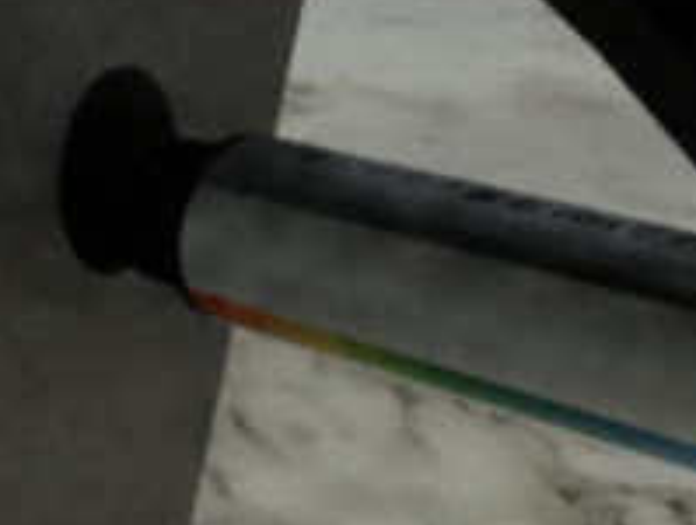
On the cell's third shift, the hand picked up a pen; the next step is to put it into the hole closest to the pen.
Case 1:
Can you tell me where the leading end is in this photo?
(165, 207)

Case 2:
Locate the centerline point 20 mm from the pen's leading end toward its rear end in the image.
(408, 274)

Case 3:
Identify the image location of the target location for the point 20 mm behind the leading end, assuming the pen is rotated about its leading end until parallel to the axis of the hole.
(467, 242)

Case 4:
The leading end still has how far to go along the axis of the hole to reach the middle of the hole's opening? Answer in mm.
3.5 mm

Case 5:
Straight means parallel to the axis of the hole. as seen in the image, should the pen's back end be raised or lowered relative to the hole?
it should be raised.

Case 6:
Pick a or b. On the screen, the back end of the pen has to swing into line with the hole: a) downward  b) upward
b

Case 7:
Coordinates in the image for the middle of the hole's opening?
(119, 171)

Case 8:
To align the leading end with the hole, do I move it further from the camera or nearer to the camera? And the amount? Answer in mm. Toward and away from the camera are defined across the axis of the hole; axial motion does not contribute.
0.3 mm nearer

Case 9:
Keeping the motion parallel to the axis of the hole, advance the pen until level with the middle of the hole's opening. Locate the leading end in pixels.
(119, 202)

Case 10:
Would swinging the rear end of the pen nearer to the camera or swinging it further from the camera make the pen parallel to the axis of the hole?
further

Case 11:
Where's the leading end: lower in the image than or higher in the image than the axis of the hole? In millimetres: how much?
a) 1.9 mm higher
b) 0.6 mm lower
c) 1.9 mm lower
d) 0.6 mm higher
c

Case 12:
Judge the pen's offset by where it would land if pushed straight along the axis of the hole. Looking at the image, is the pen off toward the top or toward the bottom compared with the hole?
It's off toward the bottom of the image.

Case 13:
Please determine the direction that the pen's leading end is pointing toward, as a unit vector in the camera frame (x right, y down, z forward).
[-0.56, -0.28, 0.78]

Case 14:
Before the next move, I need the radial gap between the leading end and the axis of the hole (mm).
1.9

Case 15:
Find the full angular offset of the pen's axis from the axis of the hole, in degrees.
16
